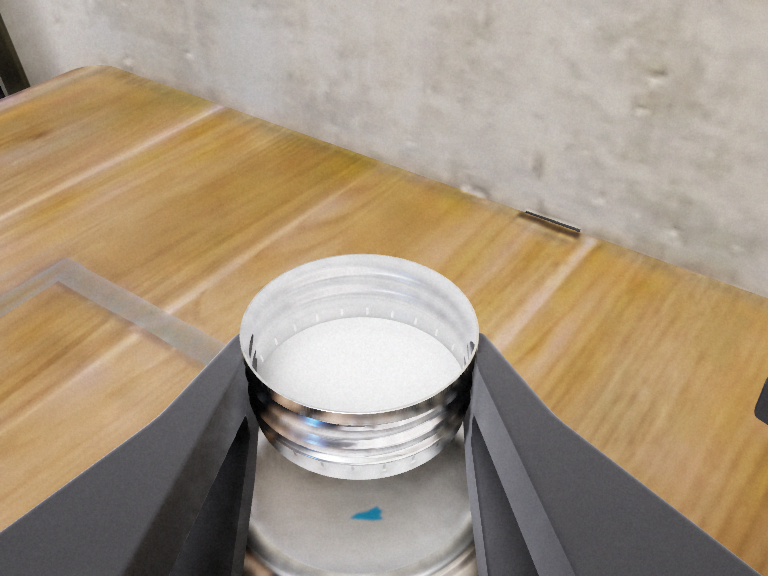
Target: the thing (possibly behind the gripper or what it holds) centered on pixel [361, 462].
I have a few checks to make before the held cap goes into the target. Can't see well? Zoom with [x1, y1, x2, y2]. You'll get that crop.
[170, 116, 630, 576]
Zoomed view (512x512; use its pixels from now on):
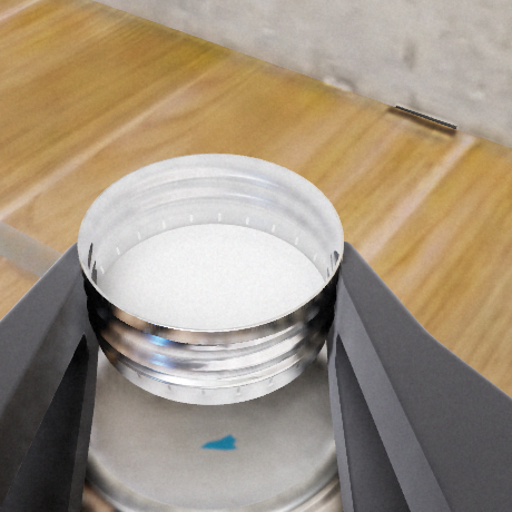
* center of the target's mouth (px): (212, 385)
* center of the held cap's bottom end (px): (212, 312)
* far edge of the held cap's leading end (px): (208, 233)
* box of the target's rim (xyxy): [78, 289, 346, 507]
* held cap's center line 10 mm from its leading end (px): (211, 266)
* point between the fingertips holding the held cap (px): (212, 270)
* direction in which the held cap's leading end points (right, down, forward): [0.00, 0.78, 0.63]
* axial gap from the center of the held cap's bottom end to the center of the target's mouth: 15 mm
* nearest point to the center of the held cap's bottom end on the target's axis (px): (209, 325)
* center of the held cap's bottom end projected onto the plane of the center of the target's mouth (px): (215, 372)
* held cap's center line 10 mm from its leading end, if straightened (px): (210, 266)
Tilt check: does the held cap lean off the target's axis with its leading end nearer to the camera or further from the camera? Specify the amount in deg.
0.2 deg nearer
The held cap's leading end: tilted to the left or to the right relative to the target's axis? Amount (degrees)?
1.3 deg left
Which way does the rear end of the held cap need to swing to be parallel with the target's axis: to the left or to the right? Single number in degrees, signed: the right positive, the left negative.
-1.3
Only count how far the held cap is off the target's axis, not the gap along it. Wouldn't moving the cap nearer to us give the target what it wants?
Yes
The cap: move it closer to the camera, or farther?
Closer
